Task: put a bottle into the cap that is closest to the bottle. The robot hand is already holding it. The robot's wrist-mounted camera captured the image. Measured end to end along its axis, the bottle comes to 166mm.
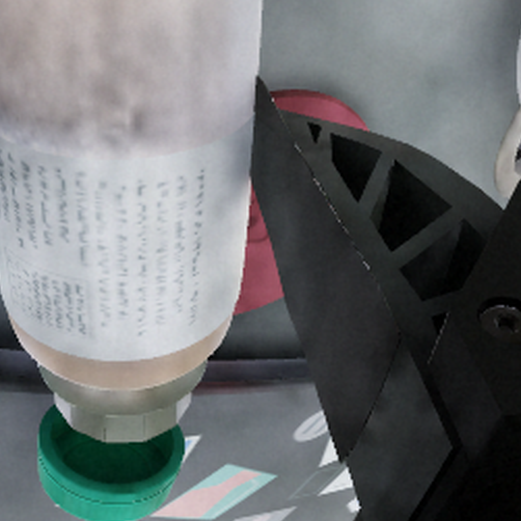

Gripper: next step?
Swing the bottle's tail end 8° right and 5° away from the camera, pivoting on its leading end. Then push it straight in.
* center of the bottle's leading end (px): x=122, y=391
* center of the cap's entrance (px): x=112, y=437
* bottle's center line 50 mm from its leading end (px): x=118, y=239
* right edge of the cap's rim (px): x=174, y=446
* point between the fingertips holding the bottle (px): x=115, y=89
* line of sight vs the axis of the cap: 40°
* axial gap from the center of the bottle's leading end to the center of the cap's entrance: 20 mm
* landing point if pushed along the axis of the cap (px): x=113, y=437
